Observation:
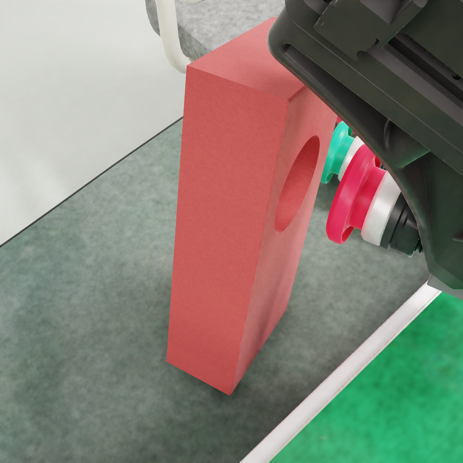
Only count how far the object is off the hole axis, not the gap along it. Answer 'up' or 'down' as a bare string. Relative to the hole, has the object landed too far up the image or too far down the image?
up

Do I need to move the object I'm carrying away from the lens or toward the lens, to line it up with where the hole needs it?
I need to move it away from the lens.

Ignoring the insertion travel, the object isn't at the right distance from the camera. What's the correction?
Move it farther from the camera.

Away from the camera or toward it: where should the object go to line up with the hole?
Away from it
